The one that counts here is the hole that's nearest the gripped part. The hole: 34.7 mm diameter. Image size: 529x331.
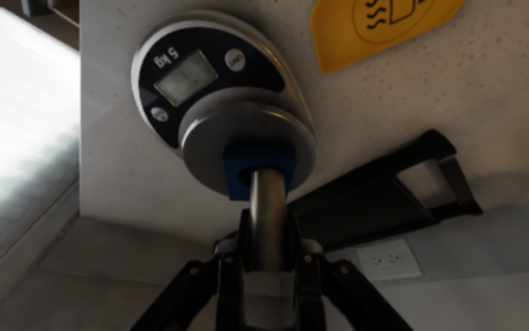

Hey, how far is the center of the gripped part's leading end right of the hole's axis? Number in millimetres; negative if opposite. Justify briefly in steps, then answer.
Leading end at (267,177), hole at (255,178)
Gap along the axis ≈ 1.5 mm
Pushed straight in, it lands at (267,175)
Its miss has a component of 12.1 px right
Scale that way ≈ 1.0 px/mm
Offset = 12.1 / 1.0 = 12.1 mm
Final answer: 12.1
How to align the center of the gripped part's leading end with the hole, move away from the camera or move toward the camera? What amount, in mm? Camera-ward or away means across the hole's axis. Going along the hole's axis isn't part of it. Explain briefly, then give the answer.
Leading end at (267,177), hole at (255,178)
Gap along the axis ≈ 1.5 mm
Pushed straight in, it lands at (267,175)
Its miss has a component of 2.8 px toward the camera
Scale that way ≈ 0.63 px/mm
Offset = 2.8 / 0.63 = 4.4 mm
Final answer: away, 4.4 mm
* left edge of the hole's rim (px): (238,177)
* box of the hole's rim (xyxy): [237, 166, 272, 188]
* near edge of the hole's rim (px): (255,166)
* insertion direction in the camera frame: [0.02, -0.74, 0.68]
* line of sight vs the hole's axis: 52 degrees
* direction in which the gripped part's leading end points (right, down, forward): [0.00, -0.76, 0.65]
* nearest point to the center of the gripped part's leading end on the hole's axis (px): (255,179)
